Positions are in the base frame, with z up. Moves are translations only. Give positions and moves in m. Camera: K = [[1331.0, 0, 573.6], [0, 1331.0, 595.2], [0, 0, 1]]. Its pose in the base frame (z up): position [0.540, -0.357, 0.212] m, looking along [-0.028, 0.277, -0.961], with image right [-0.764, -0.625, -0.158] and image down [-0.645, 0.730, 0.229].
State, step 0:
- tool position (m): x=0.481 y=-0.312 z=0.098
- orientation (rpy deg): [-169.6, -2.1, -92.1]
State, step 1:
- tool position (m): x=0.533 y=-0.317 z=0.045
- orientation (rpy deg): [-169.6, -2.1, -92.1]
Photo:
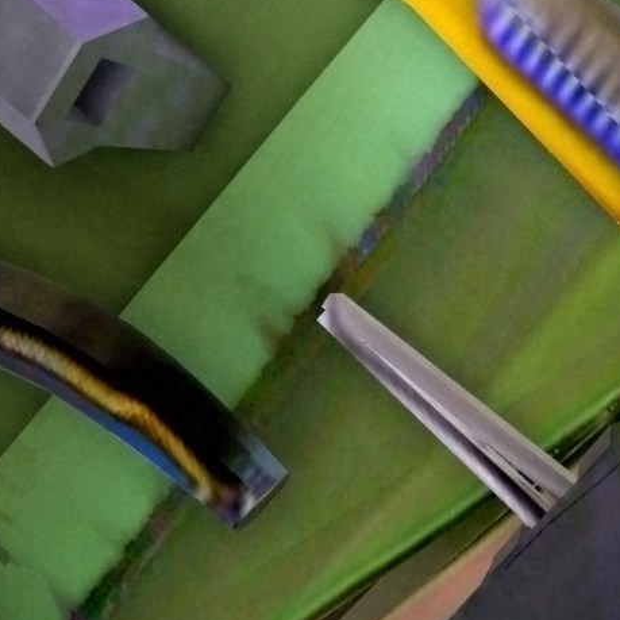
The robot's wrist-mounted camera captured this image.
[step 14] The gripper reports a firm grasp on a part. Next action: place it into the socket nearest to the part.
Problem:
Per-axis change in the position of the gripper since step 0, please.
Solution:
x=0.052 y=-0.005 z=-0.053
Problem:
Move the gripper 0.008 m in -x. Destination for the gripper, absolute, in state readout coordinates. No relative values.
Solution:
x=0.525 y=-0.317 z=0.045
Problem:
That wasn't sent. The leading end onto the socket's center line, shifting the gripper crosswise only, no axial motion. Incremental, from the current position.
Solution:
x=0.000 y=-0.004 z=0.009
